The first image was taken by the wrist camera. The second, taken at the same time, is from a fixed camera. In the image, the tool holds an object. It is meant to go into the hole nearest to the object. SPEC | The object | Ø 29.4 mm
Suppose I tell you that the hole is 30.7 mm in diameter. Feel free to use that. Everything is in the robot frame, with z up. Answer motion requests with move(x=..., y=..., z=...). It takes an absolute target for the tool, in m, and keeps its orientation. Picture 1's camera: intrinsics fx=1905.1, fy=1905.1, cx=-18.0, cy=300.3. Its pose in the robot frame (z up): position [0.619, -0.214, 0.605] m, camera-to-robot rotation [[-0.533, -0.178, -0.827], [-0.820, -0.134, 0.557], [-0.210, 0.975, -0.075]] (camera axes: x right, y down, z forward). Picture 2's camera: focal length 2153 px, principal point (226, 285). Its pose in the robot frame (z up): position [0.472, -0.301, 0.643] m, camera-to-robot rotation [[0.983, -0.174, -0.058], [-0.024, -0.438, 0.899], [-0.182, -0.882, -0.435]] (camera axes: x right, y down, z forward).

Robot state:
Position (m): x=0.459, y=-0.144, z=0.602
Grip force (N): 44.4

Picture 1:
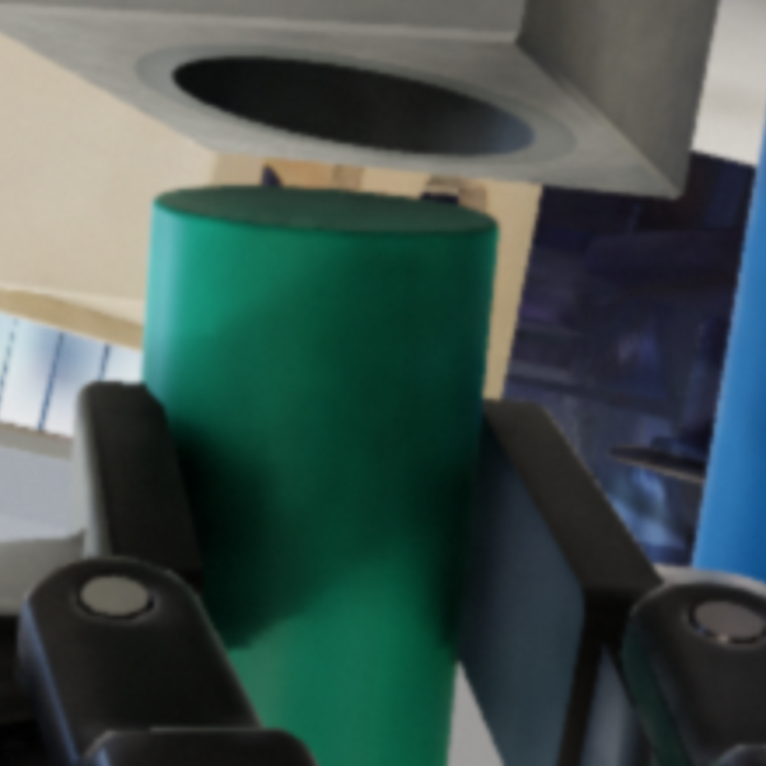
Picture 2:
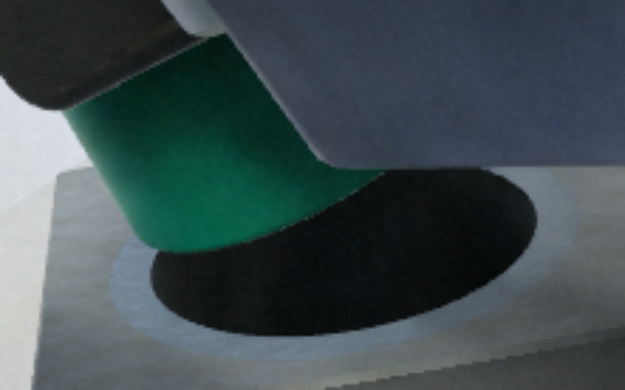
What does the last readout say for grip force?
44.4 N
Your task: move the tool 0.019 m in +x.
move(x=0.478, y=-0.144, z=0.602)
